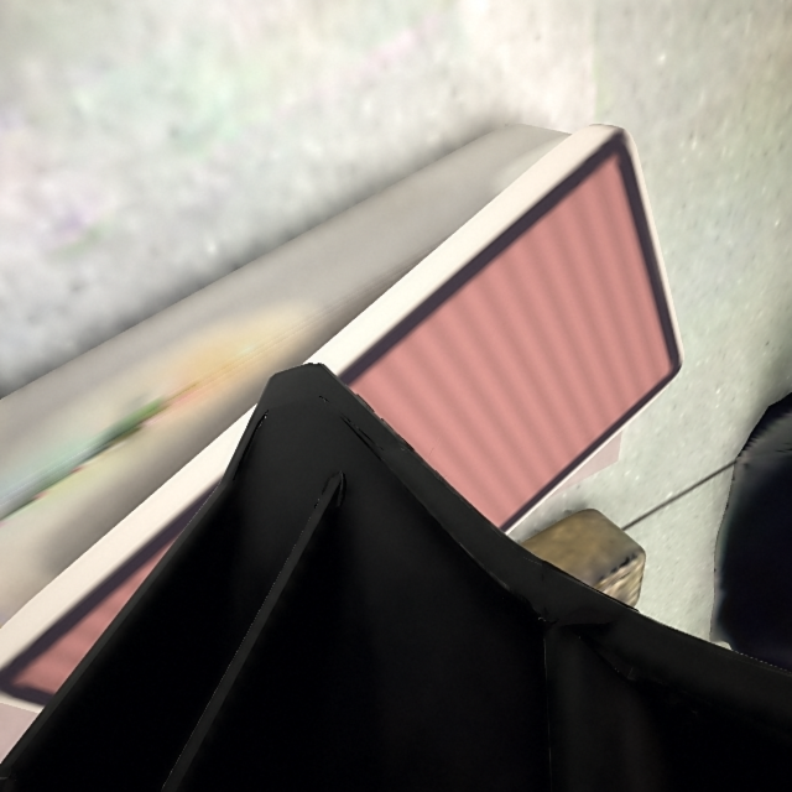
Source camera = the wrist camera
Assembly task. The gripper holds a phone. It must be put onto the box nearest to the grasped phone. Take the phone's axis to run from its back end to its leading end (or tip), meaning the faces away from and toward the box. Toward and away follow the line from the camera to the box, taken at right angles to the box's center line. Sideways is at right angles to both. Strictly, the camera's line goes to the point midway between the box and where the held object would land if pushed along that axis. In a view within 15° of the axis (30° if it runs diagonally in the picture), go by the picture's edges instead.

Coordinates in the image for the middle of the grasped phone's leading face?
[391, 475]
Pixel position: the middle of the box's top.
[373, 448]
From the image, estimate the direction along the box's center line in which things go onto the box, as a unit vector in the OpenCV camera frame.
[-0.48, -0.48, 0.73]
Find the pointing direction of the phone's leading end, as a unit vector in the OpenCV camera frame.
[-0.47, -0.47, 0.75]
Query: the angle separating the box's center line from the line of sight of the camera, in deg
44.9
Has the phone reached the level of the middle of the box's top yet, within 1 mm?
no
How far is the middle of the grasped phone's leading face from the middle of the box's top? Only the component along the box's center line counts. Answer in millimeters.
15.1 mm
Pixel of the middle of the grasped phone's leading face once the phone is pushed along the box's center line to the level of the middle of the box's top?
[364, 442]
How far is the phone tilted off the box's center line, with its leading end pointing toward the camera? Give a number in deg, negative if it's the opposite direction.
-1.0
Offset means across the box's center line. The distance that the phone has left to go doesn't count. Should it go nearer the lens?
No
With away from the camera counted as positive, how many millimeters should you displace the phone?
3.5 mm
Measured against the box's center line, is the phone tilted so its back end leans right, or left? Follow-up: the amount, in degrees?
0.4 degrees left
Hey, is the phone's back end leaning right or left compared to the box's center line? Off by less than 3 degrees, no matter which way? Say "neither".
neither
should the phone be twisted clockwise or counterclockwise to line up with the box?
clockwise
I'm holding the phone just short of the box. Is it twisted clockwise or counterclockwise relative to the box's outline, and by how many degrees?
Counterclockwise, 12.5 degrees.
